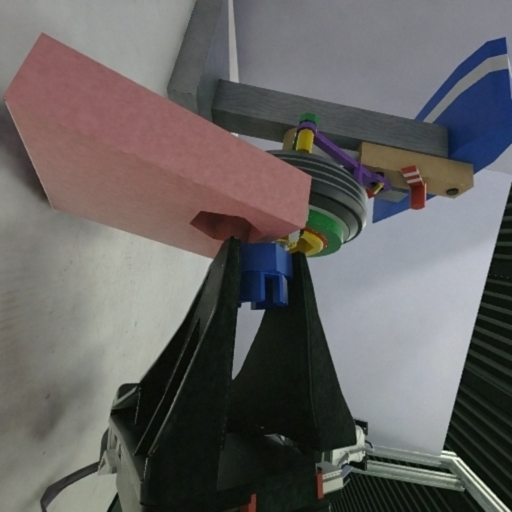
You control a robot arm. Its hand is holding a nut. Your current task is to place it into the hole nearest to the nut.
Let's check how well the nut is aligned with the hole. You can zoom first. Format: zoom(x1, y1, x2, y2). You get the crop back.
zoom(120, 180, 320, 380)
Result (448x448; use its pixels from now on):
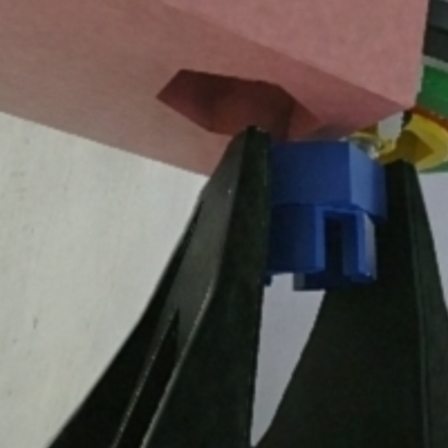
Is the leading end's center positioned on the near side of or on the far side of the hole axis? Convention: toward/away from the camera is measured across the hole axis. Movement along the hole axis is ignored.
far side
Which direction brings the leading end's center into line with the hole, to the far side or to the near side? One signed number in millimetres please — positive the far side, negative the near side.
-5.5
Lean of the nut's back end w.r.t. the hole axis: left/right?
right
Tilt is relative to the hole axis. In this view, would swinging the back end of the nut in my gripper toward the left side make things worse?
No
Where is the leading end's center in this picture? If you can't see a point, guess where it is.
(305, 167)
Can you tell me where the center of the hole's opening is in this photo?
(239, 110)
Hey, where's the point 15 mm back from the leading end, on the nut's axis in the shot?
(306, 236)
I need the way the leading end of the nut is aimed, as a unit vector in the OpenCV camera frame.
[-0.01, -0.94, 0.33]
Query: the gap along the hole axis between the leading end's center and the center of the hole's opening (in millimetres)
7.1
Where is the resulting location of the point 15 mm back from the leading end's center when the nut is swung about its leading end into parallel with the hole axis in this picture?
(292, 236)
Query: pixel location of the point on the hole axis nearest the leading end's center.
(231, 143)
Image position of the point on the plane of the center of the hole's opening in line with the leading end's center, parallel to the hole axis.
(311, 135)
